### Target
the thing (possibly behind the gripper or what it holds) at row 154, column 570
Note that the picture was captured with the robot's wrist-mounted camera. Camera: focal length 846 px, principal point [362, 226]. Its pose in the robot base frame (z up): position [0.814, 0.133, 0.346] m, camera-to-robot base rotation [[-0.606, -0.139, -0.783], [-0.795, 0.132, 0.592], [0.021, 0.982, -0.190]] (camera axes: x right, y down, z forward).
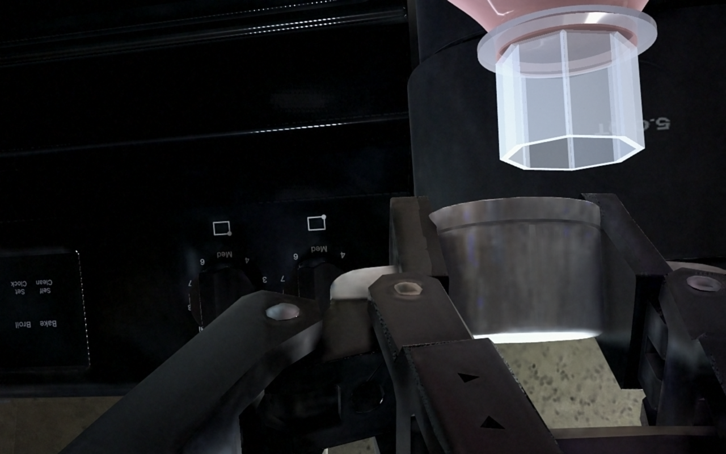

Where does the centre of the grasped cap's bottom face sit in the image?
[511, 213]

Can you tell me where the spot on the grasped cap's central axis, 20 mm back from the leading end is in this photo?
[518, 320]

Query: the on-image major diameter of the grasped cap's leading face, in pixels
173 px

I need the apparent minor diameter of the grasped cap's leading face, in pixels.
35 px

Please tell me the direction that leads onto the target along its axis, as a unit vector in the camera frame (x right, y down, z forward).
[-0.02, -0.98, 0.19]

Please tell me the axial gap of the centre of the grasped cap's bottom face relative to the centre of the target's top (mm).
11.0 mm

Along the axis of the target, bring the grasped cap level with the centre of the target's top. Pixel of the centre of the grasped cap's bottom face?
[508, 156]

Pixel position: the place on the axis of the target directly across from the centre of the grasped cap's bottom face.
[574, 211]

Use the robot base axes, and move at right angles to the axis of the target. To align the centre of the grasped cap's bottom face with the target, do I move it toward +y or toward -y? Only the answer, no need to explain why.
-y

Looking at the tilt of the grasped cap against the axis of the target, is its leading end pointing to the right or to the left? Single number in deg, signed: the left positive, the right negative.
+0.6

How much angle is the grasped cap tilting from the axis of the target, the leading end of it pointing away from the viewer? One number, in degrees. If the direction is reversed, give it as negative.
+0.4

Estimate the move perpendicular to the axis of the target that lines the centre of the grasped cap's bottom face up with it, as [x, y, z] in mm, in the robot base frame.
[-7.1, -9.4, 0.0]

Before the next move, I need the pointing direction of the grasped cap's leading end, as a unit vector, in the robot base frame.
[0.00, 0.01, -1.00]

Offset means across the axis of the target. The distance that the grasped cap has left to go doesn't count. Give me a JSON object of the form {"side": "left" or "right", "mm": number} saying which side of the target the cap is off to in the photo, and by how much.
{"side": "left", "mm": 11.5}

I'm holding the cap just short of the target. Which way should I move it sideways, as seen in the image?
Right.
